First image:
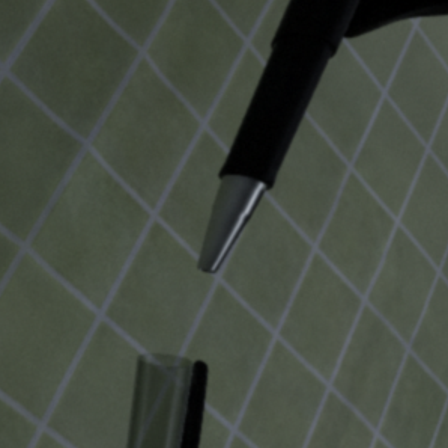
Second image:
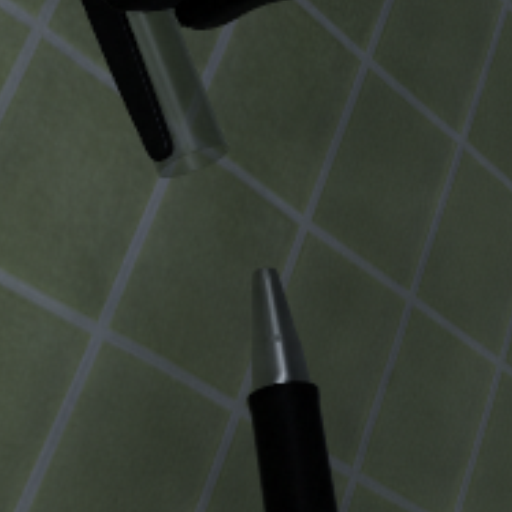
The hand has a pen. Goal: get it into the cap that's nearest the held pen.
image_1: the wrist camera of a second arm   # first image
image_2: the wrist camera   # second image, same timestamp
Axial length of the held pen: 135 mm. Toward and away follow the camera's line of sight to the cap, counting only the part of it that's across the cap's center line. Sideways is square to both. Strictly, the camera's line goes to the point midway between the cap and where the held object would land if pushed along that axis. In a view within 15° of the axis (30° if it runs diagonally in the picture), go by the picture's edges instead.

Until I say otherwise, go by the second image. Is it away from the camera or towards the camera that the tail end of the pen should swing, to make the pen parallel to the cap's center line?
away

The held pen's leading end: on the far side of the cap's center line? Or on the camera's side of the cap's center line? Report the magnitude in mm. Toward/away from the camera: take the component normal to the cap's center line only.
camera's side, 4.6 mm

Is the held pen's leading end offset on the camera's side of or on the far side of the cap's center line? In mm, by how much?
camera's side, 4.6 mm
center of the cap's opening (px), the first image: [164, 359]
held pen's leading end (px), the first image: [205, 271]
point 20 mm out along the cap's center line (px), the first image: [180, 251]
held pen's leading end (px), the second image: [264, 271]
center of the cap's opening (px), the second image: [194, 162]
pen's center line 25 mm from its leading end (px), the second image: [294, 473]
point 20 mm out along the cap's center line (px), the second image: [251, 306]
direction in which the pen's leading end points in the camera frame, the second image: [-0.15, -0.91, 0.39]
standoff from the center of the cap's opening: 17.2 mm
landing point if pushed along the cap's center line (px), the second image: [213, 144]
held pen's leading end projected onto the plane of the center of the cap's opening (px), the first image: [190, 367]

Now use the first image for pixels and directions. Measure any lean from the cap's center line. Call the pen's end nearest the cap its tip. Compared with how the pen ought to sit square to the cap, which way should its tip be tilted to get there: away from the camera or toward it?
Away from the camera

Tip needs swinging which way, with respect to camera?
Away from the camera.

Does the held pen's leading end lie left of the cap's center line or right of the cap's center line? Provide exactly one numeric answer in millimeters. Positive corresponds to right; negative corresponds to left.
4.5

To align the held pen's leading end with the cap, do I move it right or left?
left
